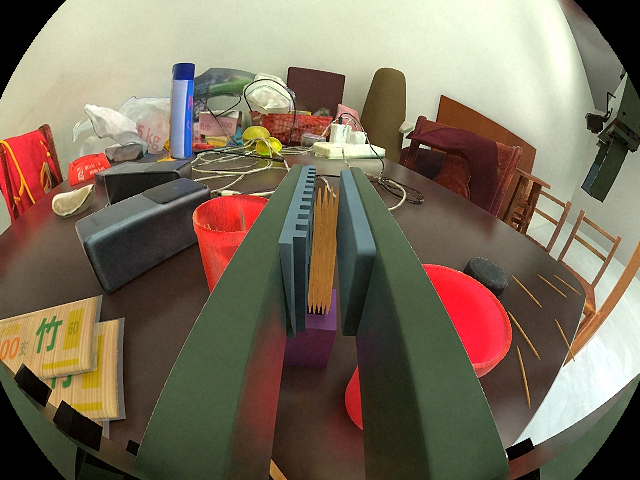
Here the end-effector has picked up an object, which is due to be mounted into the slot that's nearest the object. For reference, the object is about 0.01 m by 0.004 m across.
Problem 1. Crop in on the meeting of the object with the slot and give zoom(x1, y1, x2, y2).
zoom(260, 230, 380, 350)
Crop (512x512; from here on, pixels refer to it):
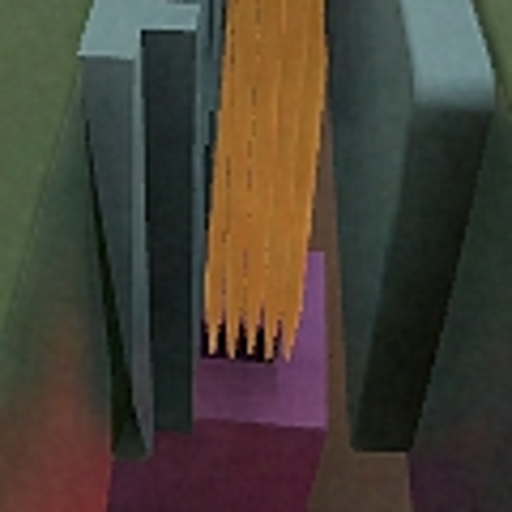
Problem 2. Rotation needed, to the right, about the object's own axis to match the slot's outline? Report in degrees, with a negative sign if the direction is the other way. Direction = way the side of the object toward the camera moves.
-1
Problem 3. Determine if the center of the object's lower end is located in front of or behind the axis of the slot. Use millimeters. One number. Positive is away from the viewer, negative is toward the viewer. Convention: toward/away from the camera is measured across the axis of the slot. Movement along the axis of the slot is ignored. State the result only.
-4.2
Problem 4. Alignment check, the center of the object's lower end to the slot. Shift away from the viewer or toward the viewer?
away
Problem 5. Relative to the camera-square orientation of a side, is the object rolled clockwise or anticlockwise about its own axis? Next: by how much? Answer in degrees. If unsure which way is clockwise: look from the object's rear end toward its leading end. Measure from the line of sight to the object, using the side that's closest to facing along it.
2° anticlockwise
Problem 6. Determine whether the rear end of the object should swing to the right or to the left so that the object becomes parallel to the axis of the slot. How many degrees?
4° right
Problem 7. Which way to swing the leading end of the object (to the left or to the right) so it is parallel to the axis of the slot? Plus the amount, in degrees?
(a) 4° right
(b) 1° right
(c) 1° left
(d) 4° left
d
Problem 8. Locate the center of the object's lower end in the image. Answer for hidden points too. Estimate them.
[249, 353]
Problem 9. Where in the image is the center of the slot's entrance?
[230, 342]
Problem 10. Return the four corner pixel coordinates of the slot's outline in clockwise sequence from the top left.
[183, 319], [280, 330], [279, 365], [179, 353]
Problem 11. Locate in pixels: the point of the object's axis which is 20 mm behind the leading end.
[258, 220]
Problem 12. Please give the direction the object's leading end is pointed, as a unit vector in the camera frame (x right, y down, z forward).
[-0.05, 0.84, 0.54]
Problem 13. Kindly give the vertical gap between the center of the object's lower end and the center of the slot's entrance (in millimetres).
3.4
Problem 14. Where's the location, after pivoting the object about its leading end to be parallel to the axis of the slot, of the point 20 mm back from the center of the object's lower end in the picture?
[273, 218]
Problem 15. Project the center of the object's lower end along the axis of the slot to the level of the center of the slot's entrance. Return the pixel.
[246, 372]
